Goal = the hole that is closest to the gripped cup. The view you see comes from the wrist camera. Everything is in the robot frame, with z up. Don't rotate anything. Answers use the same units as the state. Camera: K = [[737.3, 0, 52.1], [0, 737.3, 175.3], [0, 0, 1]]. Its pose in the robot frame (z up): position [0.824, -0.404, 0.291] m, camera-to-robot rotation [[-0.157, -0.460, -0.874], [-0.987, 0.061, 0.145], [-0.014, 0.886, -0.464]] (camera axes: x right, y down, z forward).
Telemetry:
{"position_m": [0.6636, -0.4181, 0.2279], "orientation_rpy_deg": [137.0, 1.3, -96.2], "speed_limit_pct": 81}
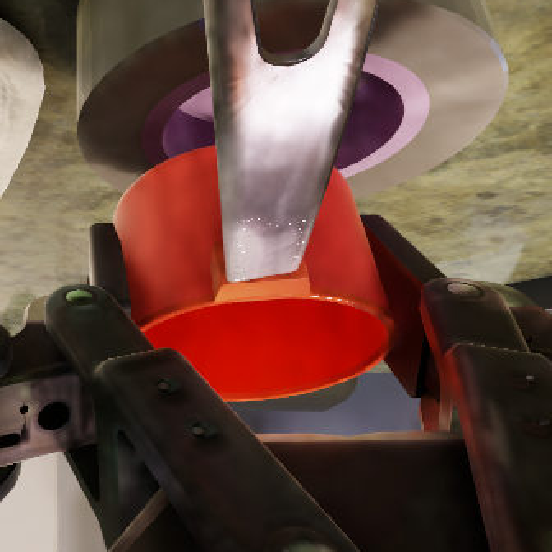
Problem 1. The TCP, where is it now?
[0.6636, -0.4181, 0.2279]
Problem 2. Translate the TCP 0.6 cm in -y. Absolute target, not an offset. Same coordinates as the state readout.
[0.6636, -0.4241, 0.2279]
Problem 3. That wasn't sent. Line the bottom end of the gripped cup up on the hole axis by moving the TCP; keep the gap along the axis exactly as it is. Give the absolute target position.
[0.6647, -0.4312, 0.2279]
